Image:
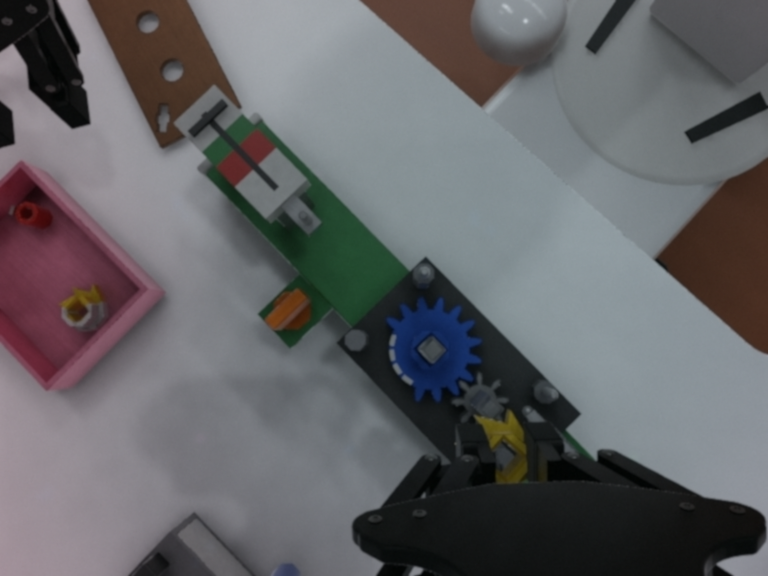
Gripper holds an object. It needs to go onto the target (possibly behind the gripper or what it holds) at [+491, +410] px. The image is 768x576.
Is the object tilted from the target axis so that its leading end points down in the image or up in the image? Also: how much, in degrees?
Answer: down, 4°
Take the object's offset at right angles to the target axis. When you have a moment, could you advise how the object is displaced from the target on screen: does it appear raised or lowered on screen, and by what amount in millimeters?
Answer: Lowered, 12.1 mm
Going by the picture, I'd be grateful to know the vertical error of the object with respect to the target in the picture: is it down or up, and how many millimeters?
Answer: Down, 12.1 mm
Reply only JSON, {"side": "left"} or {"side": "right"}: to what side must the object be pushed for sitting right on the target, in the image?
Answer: {"side": "right"}
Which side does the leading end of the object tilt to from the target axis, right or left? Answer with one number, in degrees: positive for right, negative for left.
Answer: 0
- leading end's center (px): (498,453)
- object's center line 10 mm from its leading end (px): (503,457)
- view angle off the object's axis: 11°
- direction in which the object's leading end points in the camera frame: [0.04, 0.15, 0.99]
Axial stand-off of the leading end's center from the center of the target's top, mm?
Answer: Can't tell exactly when looking along the axis: probably 21 to 47 mm. A look from the side would settle it.
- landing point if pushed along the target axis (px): (488,441)
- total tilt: 4°
